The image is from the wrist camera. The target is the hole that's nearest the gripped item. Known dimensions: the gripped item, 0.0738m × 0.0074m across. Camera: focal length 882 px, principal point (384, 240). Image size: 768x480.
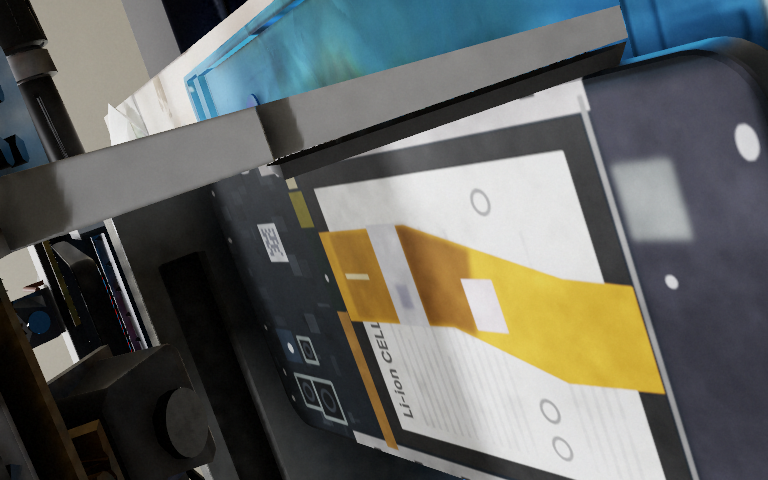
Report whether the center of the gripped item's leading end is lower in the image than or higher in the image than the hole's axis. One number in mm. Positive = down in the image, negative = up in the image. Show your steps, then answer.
Leading end at (260, 295), hole at (231, 389)
Gap along the axis ≈ 11.2 mm
Pushed straight in, it lands at (251, 291)
Its miss has a component of 96.7 px up in the image
Scale that way ≈ 3.53 px/mm
Offset = 96.7 / 3.53 = 27.4 mm
So: -27.4
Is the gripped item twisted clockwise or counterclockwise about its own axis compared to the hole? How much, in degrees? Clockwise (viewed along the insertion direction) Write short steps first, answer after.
Across its leading end, its midline runs from (216, 181) to (303, 403)
Matched to the hole, that would run from (218, 180) to (300, 404)
So it's rolled about 1° counterclockwise
So: counterclockwise, 1 deg
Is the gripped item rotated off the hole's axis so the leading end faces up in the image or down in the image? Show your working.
Leading end at (260, 295)
50 mm back along its center line: (353, 302)
If it were straight, that would be at (313, 318)
The difference has a component of 13.5 px up in the image
At about 4.53 px/mm, that's 13.5 / 4.53 = 3.0 mm
Its tail end leans asin(3.0 / 50) = 3° that way, so its leading end points down in the image
So: down
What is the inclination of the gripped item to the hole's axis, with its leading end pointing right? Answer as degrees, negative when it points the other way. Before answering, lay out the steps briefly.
Leading end at (260, 295)
50 mm back along its center line: (353, 302)
If it were straight, that would be at (313, 318)
The difference has a component of 41.5 px right
At about 4.35 px/mm, that's 41.5 / 4.35 = 9.5 mm
Its tail end leans asin(9.5 / 50) = 11° that way, so its leading end points left
So: -11
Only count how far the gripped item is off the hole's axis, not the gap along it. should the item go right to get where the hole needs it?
no
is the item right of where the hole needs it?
yes
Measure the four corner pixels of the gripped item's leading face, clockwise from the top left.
(203, 186), (228, 177), (314, 397), (292, 410)
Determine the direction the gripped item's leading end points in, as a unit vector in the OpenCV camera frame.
[-0.53, 0.02, 0.85]
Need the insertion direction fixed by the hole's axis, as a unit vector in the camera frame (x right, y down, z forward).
[-0.36, -0.04, 0.93]
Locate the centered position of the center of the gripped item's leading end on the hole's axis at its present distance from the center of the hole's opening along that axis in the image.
(239, 397)
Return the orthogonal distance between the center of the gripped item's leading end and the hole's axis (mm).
28.1 mm
